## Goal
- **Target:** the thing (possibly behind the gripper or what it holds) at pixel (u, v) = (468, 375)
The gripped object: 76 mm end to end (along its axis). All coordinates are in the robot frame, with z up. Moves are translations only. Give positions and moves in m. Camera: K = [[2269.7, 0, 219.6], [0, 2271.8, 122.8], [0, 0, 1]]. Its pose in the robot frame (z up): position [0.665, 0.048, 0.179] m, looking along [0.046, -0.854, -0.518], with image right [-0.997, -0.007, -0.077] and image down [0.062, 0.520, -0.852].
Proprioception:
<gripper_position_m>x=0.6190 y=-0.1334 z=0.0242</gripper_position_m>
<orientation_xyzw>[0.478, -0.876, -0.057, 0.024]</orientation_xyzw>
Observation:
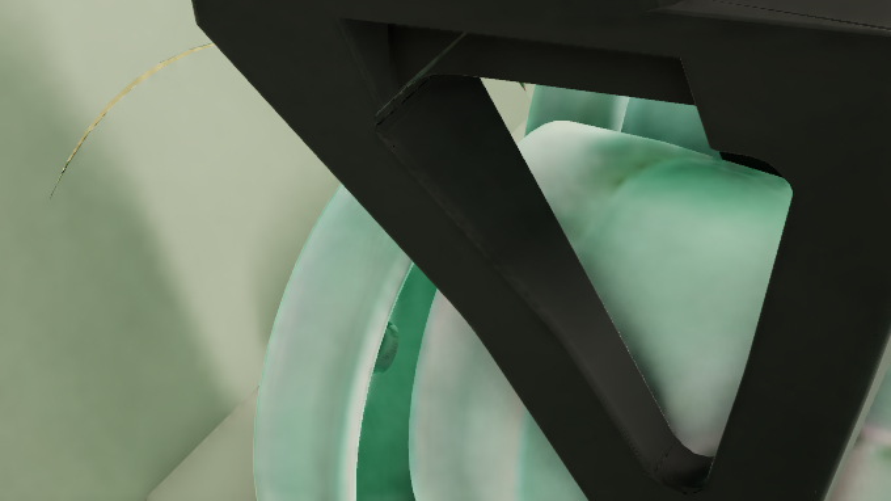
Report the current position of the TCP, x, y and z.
x=0.6190 y=-0.1334 z=0.0242

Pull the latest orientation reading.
[0.478, -0.876, -0.057, 0.024]
